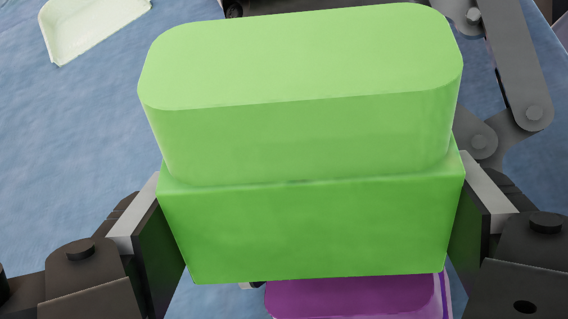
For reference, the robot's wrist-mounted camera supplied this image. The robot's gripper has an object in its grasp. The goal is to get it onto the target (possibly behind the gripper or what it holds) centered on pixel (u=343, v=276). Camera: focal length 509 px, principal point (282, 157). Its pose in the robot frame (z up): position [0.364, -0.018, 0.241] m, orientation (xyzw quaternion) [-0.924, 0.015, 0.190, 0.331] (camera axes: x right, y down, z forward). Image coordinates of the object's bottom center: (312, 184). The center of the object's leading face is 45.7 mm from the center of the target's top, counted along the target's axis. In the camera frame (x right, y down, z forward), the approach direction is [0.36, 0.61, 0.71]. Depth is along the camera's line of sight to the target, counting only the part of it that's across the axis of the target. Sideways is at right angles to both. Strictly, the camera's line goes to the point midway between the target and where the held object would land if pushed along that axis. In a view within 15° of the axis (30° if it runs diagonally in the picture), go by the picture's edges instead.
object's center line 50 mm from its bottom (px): (297, 43)
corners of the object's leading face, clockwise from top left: (217, 120), (403, 106), (443, 273), (194, 285)
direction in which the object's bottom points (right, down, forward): [0.11, 0.68, 0.72]
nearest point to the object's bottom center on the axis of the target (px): (300, 207)
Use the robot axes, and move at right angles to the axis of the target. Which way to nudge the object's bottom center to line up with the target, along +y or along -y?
-y
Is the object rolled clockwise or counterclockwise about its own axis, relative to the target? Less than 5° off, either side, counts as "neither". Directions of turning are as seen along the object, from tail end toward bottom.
counterclockwise
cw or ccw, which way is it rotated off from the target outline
ccw
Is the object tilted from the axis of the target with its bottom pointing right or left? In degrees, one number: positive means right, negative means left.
-15
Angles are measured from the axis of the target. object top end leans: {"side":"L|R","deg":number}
{"side":"R","deg":15}
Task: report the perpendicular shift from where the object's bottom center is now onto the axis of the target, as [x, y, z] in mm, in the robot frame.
[-3.0, -7.7, 0.0]
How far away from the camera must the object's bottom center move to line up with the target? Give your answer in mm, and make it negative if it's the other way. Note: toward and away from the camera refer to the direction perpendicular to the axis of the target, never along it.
-5.3
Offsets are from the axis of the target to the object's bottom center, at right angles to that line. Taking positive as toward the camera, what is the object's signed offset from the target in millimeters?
-5.3 mm
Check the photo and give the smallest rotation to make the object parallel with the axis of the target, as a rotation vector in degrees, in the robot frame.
[4, -15, 0]
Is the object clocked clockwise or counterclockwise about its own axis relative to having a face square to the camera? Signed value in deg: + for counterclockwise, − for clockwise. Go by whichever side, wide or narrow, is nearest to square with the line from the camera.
-3
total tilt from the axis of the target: 15°
